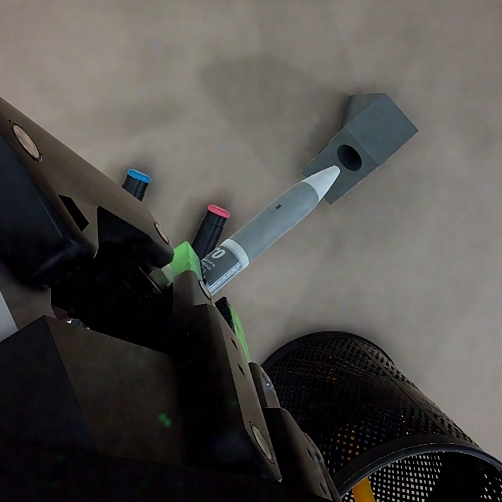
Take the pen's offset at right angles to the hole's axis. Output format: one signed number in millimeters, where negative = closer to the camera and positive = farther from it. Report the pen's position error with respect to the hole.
-3.0
